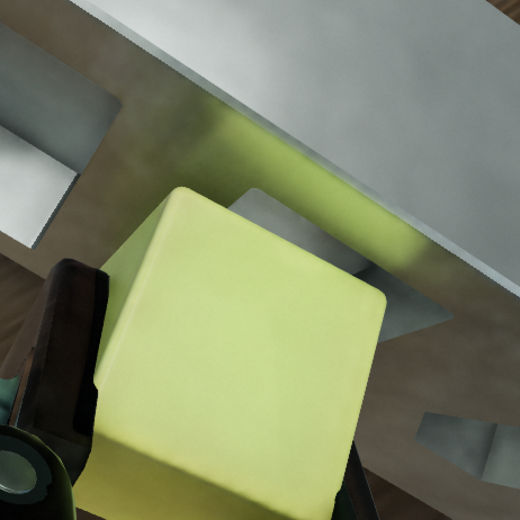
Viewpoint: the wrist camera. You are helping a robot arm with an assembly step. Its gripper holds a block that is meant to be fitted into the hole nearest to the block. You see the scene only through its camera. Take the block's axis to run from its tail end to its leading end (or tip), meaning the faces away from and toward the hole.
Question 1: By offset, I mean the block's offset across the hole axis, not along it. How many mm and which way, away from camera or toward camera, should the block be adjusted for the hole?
3 mm away from the camera.

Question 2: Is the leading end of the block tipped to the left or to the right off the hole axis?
Left

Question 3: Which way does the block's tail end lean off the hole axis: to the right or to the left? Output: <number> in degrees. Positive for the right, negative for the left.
6

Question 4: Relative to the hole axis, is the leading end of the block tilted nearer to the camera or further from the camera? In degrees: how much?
1° further

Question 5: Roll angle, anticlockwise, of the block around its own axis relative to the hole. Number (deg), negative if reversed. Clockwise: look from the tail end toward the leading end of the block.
-1

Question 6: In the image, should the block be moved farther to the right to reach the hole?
Yes

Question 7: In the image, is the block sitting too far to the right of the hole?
No

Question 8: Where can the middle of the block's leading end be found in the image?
[192, 303]

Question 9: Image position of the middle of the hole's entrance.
[255, 307]

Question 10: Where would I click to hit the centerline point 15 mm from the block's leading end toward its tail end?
[158, 395]

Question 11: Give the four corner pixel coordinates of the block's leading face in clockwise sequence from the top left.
[178, 178], [392, 293], [201, 378], [55, 310]

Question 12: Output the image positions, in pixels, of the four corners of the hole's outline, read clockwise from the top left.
[119, 301], [254, 185], [458, 317], [256, 382]

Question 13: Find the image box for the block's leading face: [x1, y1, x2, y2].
[55, 178, 392, 378]

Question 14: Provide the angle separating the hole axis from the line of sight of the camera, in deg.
67

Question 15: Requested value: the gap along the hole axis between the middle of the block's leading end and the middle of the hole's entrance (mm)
5

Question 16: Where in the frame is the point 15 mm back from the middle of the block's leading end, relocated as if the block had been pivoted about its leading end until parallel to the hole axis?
[148, 392]

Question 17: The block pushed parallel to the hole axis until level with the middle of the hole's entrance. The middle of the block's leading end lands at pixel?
[207, 274]

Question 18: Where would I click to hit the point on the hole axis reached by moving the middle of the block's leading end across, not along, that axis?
[241, 336]
